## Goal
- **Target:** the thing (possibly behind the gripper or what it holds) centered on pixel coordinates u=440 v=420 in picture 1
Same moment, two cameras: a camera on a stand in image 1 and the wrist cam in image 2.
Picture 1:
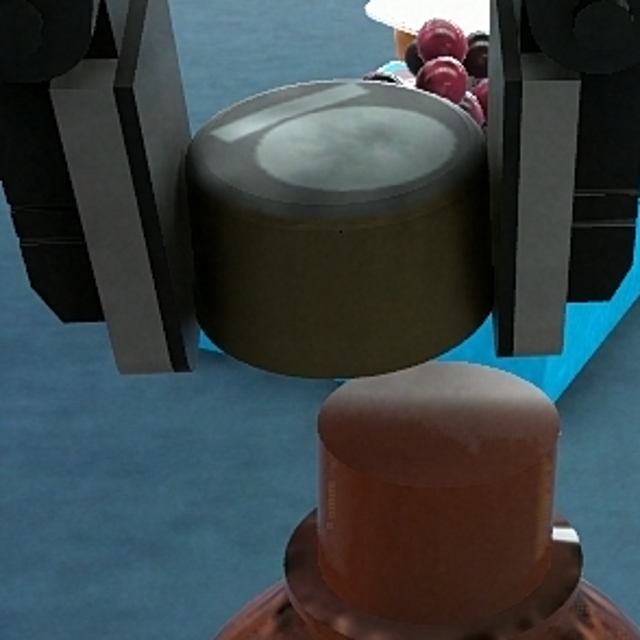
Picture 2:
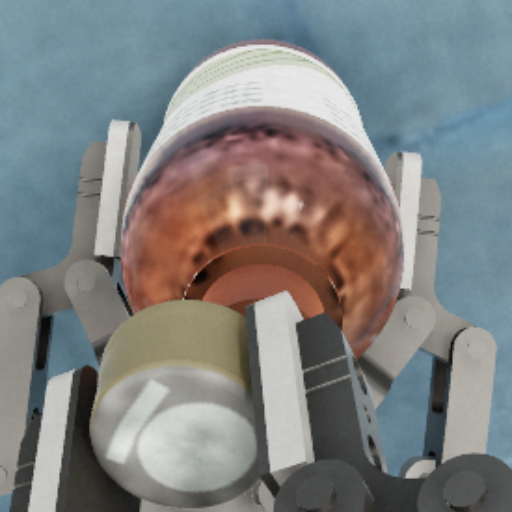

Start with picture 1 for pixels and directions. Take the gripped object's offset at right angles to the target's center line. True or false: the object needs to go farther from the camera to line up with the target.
False

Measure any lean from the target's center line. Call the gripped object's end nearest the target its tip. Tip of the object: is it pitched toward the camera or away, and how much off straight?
Away, 6°

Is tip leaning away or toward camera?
away

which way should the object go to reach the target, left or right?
right

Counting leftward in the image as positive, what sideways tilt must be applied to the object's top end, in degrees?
-3°

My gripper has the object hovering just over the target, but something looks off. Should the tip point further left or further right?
Further left.

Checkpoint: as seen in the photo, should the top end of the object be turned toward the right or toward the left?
right
